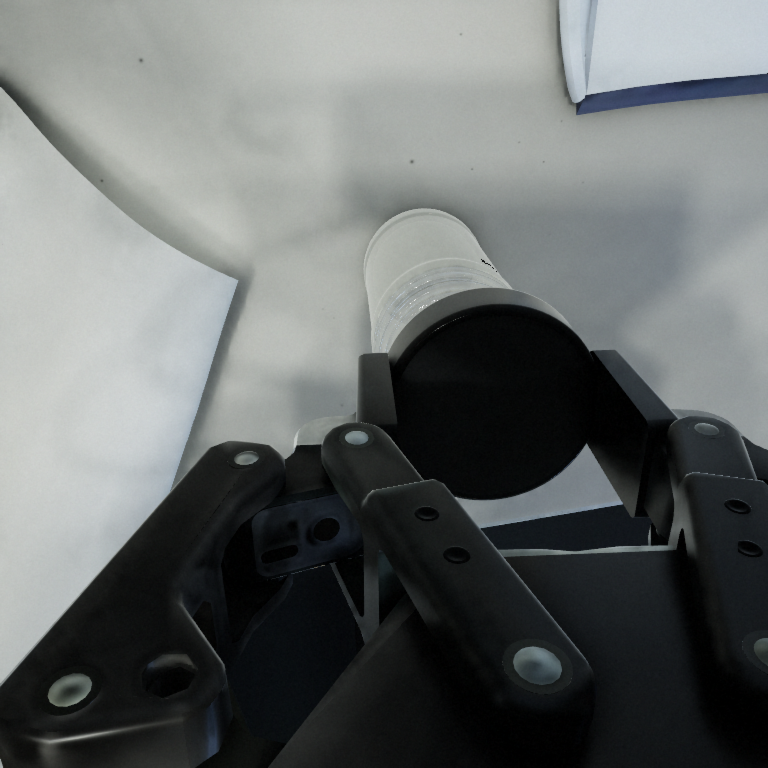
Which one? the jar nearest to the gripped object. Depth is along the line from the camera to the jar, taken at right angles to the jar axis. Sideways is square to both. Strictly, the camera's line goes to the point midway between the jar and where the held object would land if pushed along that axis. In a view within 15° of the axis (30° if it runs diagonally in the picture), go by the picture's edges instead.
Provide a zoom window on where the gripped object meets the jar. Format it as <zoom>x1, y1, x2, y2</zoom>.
<zoom>210, 90, 630, 510</zoom>
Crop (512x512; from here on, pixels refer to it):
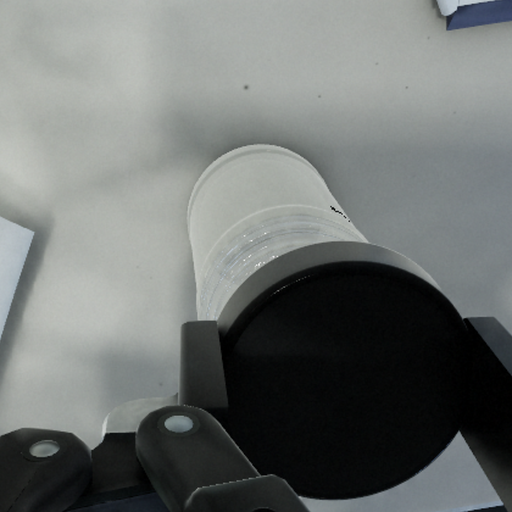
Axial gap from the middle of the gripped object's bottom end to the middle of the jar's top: 0.0285 m
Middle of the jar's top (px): x=304, y=334
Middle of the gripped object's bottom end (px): x=332, y=361
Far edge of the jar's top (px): x=335, y=409
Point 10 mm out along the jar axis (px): x=311, y=352
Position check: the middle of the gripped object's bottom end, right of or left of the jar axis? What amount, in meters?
Right, 0.0035 m
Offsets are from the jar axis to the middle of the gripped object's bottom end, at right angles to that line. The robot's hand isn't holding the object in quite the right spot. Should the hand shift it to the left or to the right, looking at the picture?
It should shift it to the left.
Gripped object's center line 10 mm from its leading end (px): x=341, y=383
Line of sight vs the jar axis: 25°
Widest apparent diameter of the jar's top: 186 px
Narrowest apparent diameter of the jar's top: 166 px
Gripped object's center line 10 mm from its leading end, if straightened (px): x=342, y=383
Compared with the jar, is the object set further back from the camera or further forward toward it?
Further forward
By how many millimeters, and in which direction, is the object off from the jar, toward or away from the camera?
5.8 mm toward the camera
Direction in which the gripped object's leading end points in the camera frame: [-0.05, -0.42, 0.91]
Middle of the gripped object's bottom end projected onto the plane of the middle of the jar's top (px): x=310, y=307
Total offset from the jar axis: 0.0068 m
